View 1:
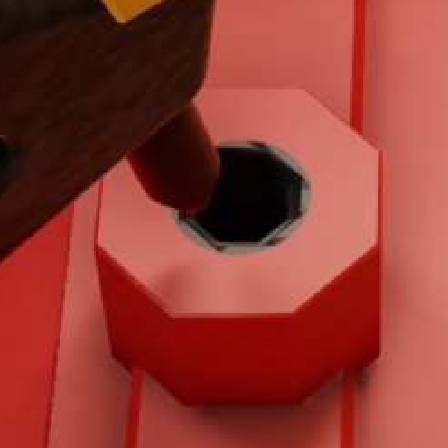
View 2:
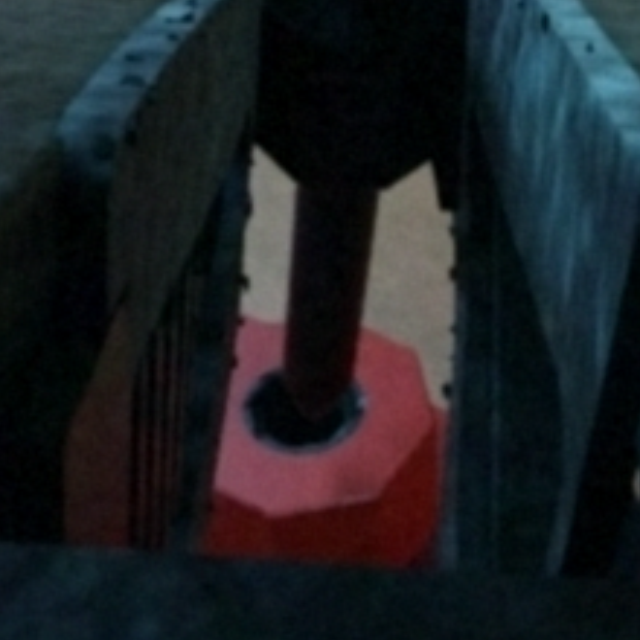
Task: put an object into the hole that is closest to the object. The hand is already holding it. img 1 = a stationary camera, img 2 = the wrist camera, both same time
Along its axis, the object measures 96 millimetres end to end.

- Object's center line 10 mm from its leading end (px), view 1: (169, 148)
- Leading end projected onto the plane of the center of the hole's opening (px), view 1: (198, 235)
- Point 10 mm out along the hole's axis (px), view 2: (297, 326)
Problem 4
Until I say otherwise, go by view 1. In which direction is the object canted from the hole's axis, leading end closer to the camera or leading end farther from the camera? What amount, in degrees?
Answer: 11 degrees farther
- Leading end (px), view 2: (314, 407)
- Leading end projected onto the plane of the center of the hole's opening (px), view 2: (317, 447)
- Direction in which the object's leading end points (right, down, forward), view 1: [-0.02, 0.42, 0.91]
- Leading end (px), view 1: (194, 198)
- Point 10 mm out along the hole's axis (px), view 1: (234, 122)
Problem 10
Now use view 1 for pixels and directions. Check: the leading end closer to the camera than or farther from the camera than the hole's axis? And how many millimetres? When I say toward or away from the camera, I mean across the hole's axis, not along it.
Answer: 3.3 mm closer
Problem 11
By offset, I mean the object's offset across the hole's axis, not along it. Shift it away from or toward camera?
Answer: Away
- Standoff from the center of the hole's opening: 5.1 mm
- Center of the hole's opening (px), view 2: (303, 406)
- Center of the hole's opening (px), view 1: (240, 196)
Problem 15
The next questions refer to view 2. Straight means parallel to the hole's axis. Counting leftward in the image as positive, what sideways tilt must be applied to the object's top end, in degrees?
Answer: 5°
